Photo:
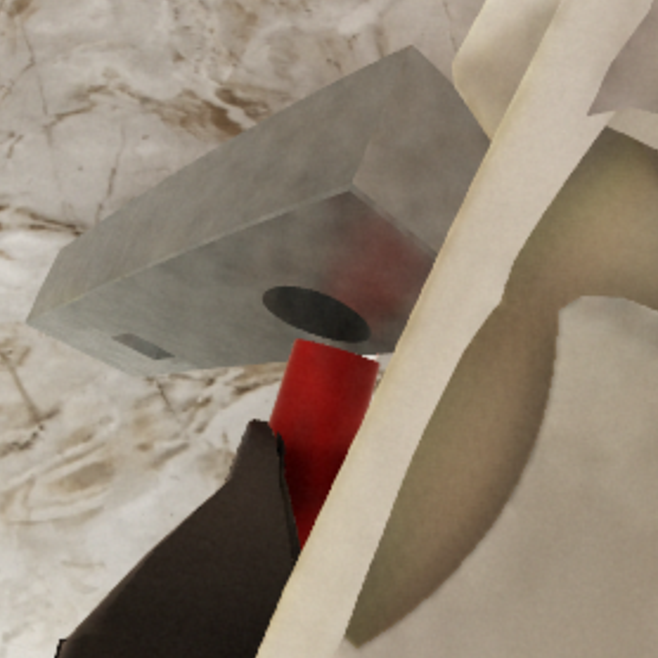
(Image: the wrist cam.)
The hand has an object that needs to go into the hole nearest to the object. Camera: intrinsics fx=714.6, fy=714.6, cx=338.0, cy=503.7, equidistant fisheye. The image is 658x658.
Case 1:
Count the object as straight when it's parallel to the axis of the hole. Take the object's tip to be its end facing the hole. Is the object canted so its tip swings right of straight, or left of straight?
Left
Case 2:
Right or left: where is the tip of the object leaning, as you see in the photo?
left
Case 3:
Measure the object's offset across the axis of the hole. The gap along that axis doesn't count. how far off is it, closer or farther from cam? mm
closer, 4.5 mm
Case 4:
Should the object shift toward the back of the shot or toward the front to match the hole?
Toward the back
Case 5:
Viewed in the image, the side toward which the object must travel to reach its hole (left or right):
Left
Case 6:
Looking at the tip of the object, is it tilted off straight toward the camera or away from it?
Toward
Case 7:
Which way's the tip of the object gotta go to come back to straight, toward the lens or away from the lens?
Away
